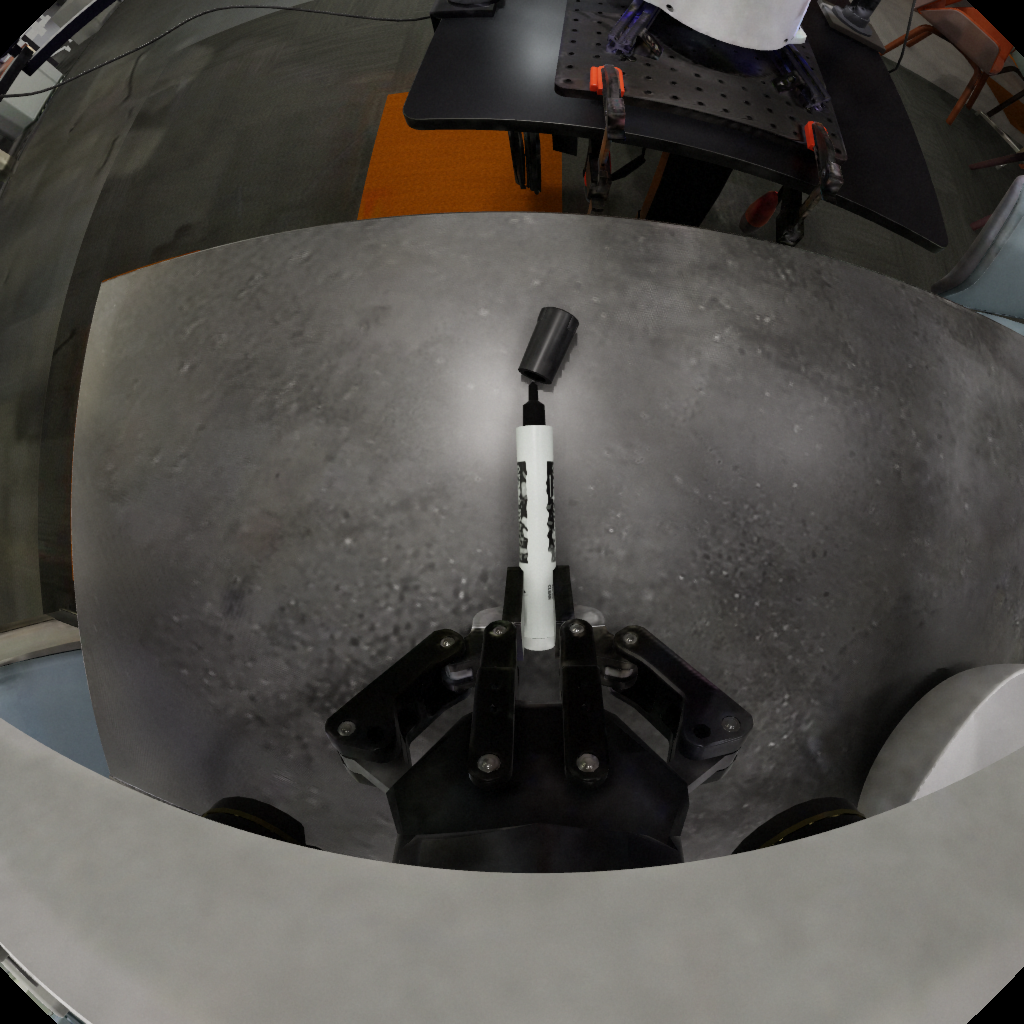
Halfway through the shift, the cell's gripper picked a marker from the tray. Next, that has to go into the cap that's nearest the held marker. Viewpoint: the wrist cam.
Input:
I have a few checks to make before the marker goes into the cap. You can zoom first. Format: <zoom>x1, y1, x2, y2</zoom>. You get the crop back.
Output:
<zoom>460, 350, 570, 460</zoom>
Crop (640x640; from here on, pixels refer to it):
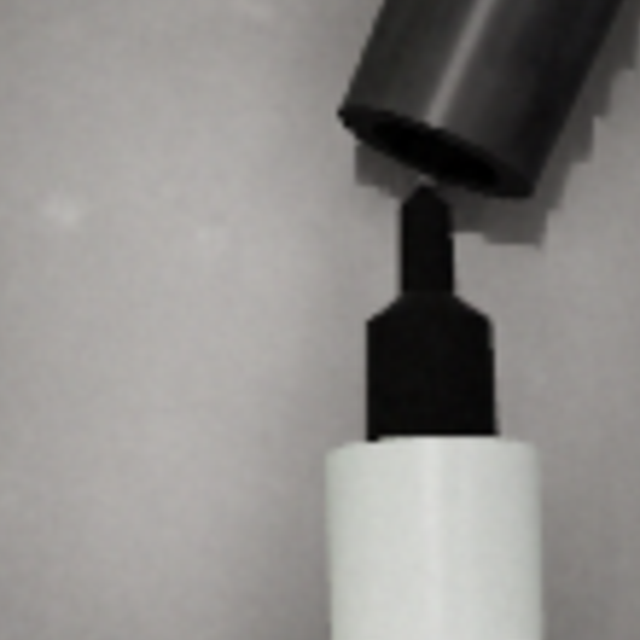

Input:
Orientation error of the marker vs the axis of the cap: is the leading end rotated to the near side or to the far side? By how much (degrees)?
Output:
2.7 deg to the far side

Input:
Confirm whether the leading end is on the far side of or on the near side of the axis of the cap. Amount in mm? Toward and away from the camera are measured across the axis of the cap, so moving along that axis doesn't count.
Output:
2 mm to the near side

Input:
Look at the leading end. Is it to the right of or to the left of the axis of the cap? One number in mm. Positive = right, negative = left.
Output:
0

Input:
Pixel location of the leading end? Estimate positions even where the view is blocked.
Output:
(423, 181)

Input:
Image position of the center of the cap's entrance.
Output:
(435, 153)

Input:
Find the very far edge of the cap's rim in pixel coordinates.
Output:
(429, 168)

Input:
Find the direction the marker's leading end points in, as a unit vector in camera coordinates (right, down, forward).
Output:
[-0.02, -1.00, -0.03]

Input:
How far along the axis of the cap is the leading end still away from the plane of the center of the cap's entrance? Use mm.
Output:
3 mm

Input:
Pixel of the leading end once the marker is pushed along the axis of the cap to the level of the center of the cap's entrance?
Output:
(438, 148)

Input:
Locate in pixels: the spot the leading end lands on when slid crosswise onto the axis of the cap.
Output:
(421, 186)
